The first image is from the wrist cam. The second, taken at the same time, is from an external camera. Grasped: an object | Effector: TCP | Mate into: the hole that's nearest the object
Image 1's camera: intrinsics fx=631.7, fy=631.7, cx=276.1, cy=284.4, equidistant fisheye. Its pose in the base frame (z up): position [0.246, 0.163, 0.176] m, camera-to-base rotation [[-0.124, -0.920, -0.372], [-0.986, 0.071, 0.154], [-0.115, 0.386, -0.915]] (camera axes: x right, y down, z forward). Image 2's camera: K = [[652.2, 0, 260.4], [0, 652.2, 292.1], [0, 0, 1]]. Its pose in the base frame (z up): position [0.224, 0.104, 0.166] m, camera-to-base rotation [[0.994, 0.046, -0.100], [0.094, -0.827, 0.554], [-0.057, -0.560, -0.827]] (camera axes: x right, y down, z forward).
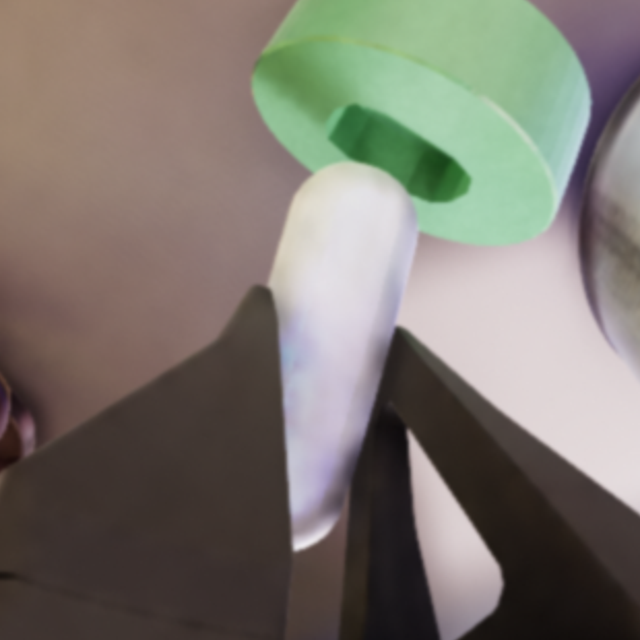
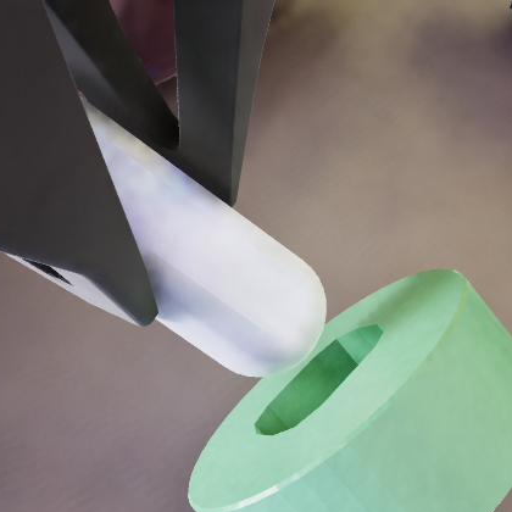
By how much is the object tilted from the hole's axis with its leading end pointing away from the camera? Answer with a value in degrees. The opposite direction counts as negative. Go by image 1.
-6
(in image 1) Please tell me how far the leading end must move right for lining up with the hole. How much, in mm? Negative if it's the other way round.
3.6
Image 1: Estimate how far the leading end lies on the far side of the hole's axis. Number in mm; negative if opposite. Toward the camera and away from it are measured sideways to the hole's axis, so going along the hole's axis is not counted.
0.7
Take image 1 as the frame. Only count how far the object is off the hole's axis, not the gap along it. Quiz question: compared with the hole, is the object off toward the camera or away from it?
Away from it
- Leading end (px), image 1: [367, 169]
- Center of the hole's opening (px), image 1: [396, 156]
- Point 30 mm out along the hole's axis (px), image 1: [321, 298]
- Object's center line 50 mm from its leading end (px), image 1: [293, 440]
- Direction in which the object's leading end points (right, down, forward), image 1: [0.27, -0.96, 0.10]
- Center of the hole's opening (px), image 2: [317, 378]
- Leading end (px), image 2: [310, 346]
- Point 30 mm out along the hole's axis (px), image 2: [208, 248]
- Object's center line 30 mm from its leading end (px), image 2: [173, 248]
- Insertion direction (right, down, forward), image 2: [0.64, 0.76, 0.12]
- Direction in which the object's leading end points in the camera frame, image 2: [0.80, 0.58, 0.15]
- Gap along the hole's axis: 4.8 mm
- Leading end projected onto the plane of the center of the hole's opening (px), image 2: [326, 365]
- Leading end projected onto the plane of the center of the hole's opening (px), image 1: [378, 149]
